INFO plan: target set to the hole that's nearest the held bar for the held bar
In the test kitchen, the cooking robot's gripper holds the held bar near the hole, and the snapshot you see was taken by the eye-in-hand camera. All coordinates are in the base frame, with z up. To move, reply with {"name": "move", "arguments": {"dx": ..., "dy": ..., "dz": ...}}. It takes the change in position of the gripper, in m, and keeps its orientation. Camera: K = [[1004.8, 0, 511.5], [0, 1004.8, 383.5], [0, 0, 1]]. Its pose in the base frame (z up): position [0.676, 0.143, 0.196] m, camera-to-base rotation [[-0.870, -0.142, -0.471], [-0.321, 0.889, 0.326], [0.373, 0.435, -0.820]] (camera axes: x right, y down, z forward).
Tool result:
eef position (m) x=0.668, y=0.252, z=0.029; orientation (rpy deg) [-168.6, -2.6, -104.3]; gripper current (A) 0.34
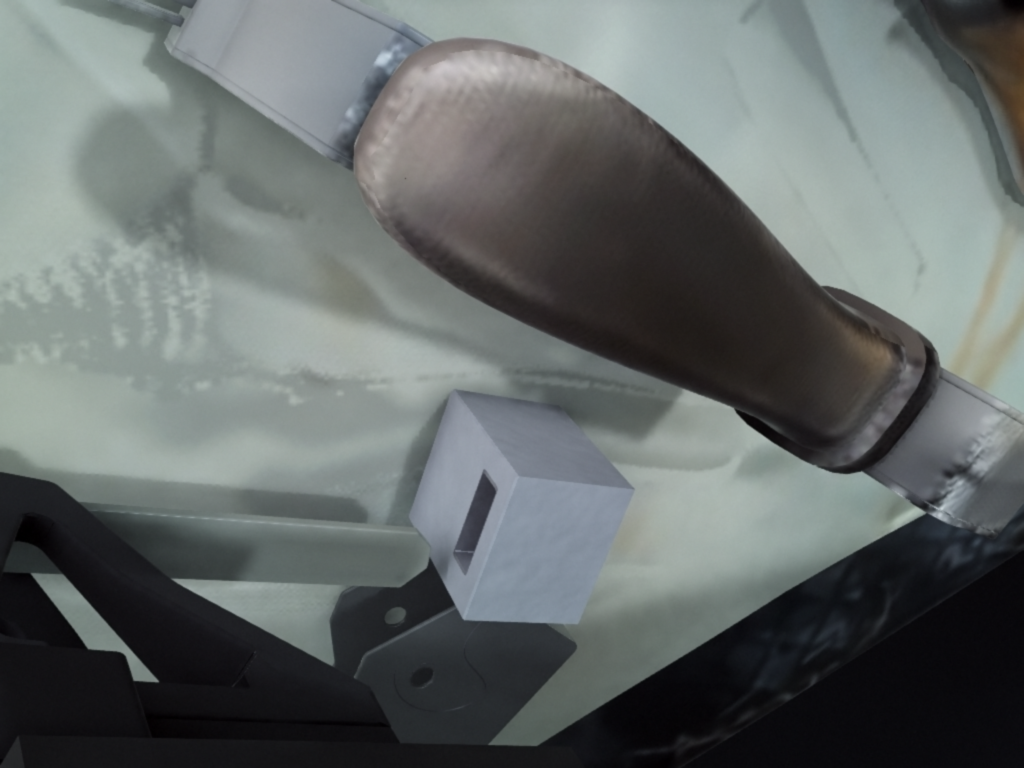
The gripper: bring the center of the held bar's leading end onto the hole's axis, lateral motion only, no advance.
{"name": "move", "arguments": {"dx": 0.000, "dy": -0.012, "dz": 0.004}}
